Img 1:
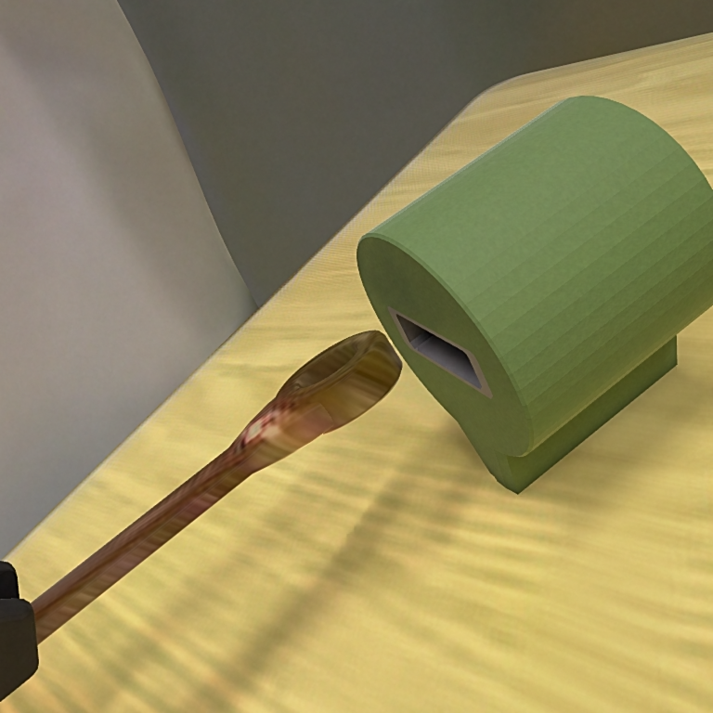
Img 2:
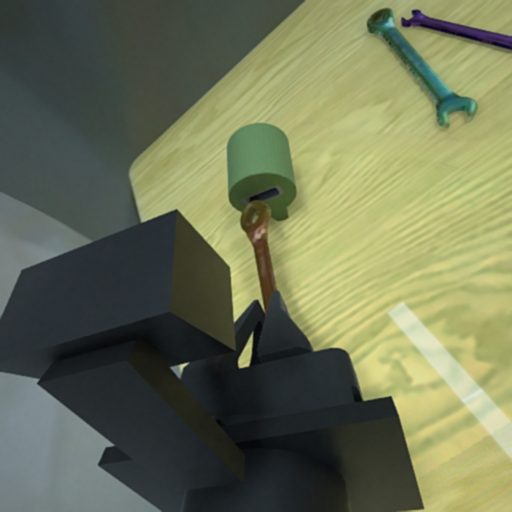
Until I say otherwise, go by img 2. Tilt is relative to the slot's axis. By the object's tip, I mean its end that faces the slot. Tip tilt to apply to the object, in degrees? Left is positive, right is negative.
-4.7°
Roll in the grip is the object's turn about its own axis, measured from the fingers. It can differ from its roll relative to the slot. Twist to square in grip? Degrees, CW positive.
+23.4°
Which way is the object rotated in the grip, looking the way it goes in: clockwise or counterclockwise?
counterclockwise
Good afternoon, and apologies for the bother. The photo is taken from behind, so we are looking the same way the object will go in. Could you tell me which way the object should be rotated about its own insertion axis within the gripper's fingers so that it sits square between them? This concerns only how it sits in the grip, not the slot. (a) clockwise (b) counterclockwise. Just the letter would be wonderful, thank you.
a
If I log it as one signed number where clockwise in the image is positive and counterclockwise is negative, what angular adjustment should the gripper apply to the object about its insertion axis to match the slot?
15.3°
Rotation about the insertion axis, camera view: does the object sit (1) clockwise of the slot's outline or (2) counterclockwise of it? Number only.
2
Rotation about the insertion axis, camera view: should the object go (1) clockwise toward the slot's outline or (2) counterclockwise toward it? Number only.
1
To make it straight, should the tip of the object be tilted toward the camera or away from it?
The tip should be tilted 3.4° toward the camera.
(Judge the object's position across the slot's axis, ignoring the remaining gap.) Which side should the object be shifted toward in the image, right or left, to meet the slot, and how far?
Right, 8.5 mm
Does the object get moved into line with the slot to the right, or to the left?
right
